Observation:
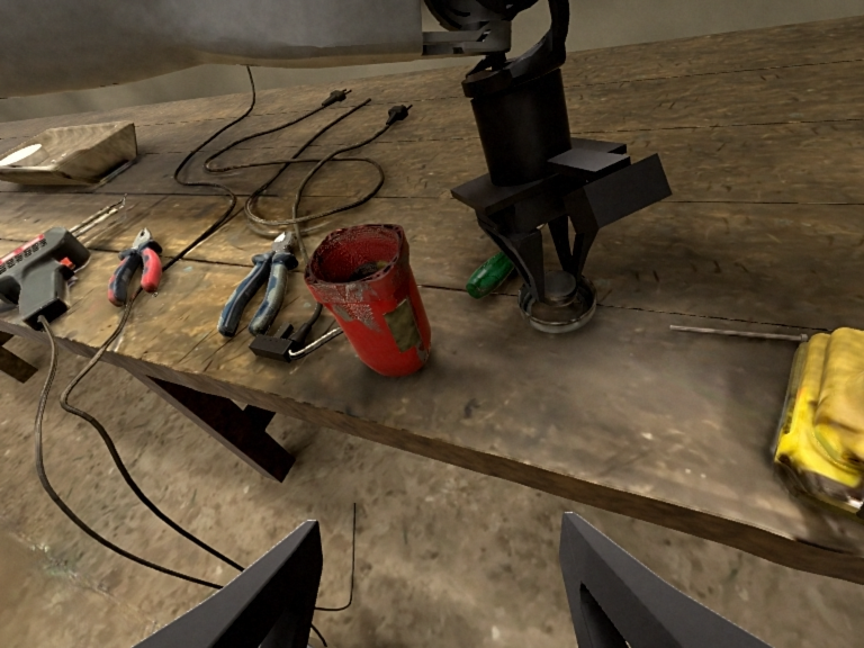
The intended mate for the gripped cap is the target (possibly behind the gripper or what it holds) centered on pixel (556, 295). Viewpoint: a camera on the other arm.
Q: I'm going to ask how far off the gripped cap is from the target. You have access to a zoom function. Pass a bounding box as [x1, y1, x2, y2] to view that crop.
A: [470, 230, 600, 360]
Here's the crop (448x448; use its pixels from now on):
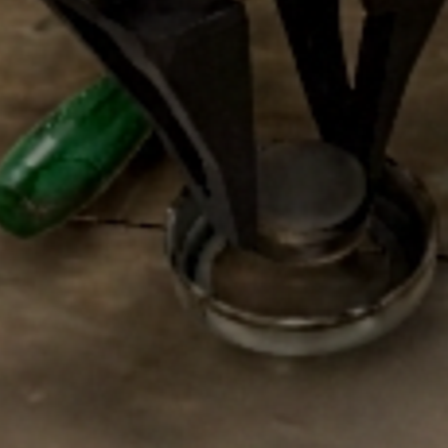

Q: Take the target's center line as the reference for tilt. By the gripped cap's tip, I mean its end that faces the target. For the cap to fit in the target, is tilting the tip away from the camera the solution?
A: No

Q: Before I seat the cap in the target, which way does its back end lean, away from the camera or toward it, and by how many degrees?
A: Toward the camera, by 6 degrees.

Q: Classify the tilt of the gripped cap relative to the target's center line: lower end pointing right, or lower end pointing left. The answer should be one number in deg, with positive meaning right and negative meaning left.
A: -3
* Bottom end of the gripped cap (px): (300, 214)
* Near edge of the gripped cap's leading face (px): (300, 267)
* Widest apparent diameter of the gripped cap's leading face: 139 px
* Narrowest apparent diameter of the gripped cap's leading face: 102 px
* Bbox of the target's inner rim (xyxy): [172, 142, 431, 318]
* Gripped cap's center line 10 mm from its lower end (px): (301, 187)
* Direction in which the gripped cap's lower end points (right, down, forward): [0.20, 0.58, 0.79]
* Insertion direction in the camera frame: [0.23, 0.66, 0.72]
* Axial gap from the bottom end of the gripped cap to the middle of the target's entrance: 3 mm
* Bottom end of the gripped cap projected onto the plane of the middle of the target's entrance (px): (300, 222)
